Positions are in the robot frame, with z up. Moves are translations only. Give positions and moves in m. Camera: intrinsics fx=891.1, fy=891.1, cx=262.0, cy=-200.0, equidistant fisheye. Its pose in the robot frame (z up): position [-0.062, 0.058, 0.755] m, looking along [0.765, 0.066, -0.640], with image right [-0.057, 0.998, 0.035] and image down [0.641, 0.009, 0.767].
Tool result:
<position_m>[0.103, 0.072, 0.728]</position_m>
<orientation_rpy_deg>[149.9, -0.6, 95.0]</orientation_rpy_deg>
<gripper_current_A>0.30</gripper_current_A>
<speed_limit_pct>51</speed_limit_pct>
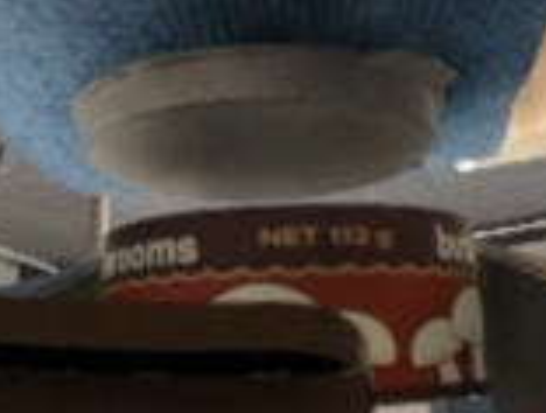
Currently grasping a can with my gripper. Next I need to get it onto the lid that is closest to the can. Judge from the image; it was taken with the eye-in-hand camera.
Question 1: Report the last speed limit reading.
51%

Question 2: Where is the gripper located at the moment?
[0.103, 0.072, 0.728]
